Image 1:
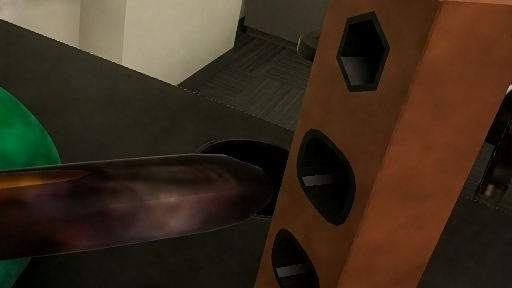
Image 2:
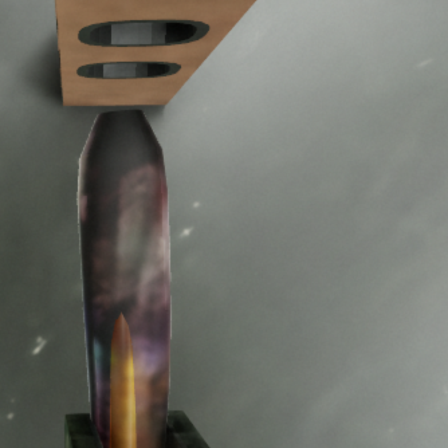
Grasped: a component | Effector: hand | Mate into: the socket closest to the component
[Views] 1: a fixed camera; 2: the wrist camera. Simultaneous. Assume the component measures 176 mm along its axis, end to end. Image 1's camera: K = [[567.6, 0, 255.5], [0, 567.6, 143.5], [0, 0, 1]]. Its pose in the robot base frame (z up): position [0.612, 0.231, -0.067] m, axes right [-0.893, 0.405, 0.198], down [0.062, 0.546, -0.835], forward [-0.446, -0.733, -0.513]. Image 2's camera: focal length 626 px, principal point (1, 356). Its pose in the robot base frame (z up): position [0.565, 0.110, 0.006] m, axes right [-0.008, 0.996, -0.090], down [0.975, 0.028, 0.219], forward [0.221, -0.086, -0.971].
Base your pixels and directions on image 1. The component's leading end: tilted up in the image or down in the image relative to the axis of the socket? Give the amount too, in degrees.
1° down
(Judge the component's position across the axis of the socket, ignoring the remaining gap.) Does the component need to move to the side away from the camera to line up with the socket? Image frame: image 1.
No
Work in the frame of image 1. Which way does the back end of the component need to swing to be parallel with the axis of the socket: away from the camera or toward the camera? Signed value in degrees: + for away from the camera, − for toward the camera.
4
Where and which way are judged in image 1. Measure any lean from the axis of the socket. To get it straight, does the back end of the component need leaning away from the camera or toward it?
Away from the camera
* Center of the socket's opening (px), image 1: (323, 176)
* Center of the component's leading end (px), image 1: (263, 185)
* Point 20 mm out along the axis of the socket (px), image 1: (259, 182)
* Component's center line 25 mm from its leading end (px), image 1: (178, 192)
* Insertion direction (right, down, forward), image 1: [0.89, -0.06, 0.45]
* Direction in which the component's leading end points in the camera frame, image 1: [0.86, -0.04, 0.51]
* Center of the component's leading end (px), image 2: (120, 113)
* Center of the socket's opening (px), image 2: (142, 34)
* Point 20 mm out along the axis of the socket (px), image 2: (137, 127)
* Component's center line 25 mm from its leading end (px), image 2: (120, 219)
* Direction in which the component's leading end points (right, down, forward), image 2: [-0.03, -0.99, -0.16]
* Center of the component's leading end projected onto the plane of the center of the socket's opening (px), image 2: (123, 39)
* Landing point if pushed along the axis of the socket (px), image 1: (313, 179)
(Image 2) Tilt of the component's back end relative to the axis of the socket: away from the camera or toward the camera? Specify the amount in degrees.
3° toward
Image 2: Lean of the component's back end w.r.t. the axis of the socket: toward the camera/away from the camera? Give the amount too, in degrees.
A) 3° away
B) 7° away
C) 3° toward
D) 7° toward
C
